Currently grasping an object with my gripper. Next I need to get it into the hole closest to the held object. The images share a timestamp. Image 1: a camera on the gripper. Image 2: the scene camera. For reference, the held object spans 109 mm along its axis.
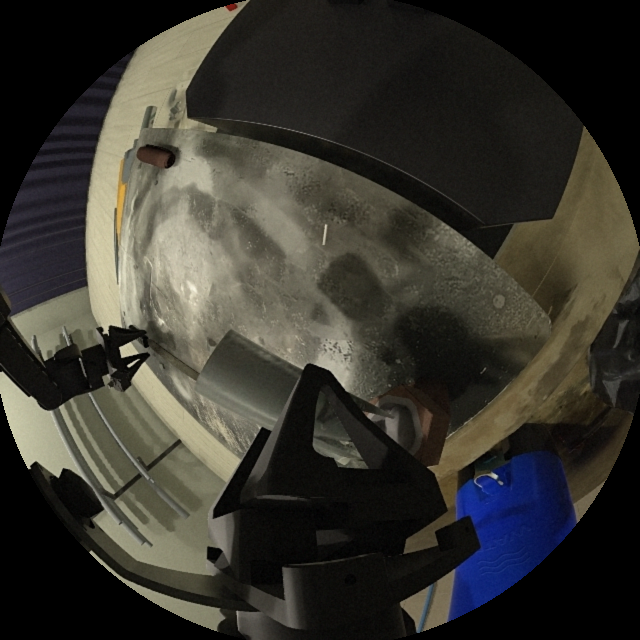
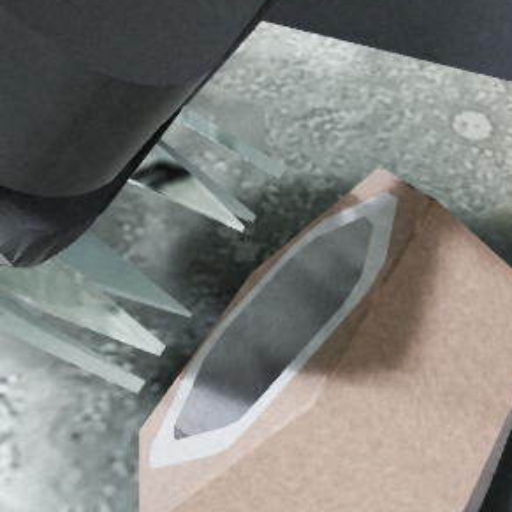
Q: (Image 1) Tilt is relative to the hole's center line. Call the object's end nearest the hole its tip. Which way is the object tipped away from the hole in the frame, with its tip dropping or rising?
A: dropping

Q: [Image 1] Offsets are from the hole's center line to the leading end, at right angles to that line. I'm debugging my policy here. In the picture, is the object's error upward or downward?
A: Downward

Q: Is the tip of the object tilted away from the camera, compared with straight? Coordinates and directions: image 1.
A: No
